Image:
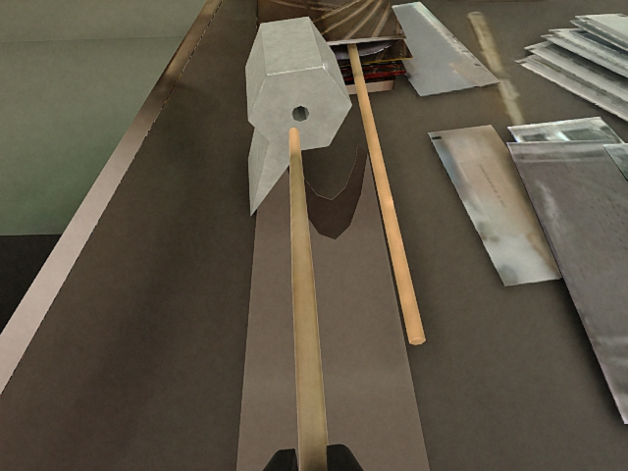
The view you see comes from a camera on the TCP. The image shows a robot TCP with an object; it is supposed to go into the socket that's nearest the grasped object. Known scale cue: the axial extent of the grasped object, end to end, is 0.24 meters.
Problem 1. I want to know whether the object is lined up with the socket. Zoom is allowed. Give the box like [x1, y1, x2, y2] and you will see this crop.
[220, 70, 340, 190]
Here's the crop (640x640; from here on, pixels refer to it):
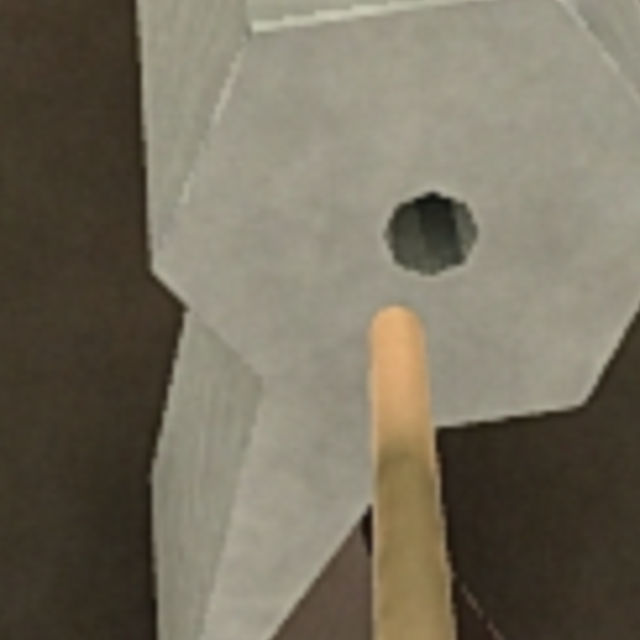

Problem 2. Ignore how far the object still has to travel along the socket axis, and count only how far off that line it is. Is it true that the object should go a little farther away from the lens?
Yes

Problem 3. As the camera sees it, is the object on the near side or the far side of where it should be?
the near side

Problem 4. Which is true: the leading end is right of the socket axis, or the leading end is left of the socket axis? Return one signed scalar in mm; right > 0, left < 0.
-3.2

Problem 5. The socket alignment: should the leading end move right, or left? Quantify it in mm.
3.2 mm right

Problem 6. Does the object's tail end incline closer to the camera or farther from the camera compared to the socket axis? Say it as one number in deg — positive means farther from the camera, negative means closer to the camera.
-1

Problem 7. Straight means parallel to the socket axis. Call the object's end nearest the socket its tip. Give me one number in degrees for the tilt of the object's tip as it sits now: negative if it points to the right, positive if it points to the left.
-4°

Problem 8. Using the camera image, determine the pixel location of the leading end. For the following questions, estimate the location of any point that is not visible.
(395, 319)

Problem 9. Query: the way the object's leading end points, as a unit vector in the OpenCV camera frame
[-0.07, -0.75, 0.66]

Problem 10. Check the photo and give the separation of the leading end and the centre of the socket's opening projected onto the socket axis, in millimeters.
16.0

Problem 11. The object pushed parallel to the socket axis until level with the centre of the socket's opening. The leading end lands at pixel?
(371, 176)
